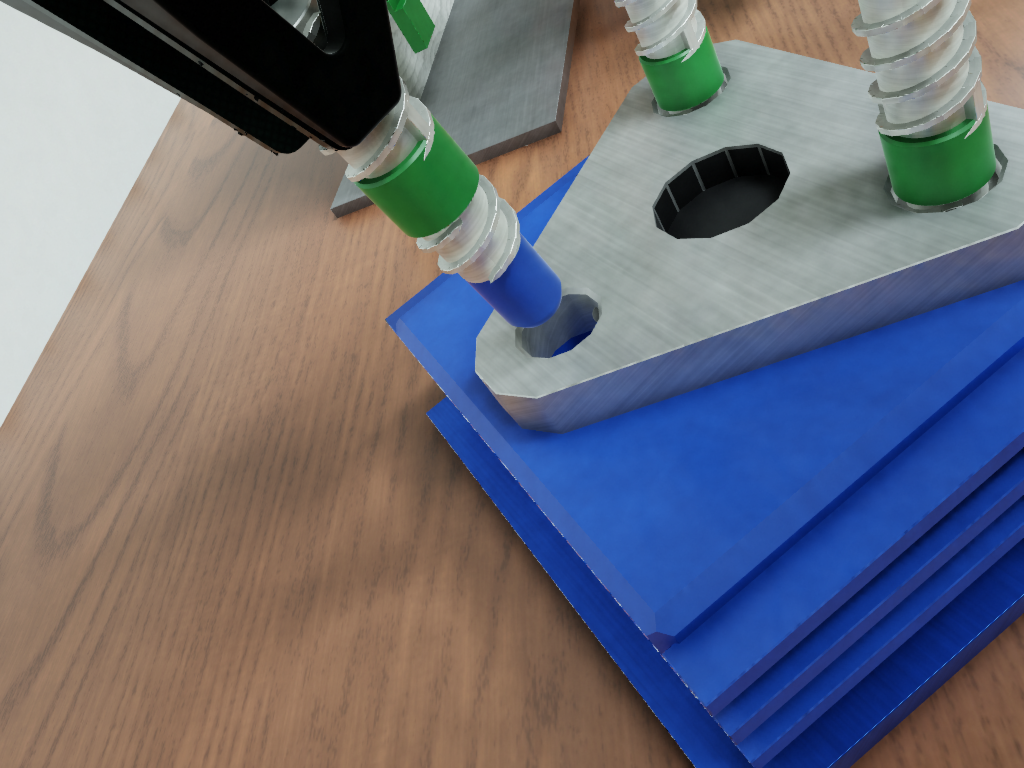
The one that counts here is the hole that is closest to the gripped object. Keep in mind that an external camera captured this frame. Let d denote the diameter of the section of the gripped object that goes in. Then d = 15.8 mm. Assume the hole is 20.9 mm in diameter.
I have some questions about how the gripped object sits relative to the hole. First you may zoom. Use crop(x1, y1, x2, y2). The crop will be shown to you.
crop(290, 50, 650, 410)
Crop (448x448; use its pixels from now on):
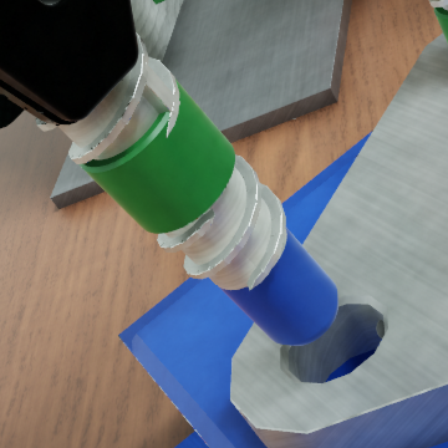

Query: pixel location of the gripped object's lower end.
(309, 317)

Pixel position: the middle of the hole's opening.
(332, 338)

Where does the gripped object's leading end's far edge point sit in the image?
(296, 297)

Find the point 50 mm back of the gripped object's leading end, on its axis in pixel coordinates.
(144, 140)

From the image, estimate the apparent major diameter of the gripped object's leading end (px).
76 px

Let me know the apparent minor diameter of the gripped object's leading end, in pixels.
49 px

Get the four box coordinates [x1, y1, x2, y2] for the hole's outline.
[282, 297, 385, 381]

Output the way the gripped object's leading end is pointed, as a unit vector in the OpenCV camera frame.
[0.54, 0.50, 0.68]

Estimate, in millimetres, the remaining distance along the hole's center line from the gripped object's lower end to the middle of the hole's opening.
10.0 mm

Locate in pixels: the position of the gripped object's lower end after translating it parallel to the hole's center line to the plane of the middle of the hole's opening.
(332, 353)

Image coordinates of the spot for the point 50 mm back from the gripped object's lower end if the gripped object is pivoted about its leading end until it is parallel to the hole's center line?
(170, 104)

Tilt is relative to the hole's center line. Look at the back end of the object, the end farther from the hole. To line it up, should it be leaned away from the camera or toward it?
Away

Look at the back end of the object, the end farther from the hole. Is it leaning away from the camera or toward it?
Toward it

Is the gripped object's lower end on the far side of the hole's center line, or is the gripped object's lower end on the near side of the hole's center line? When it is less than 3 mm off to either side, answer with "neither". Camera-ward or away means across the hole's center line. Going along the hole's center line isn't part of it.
near side
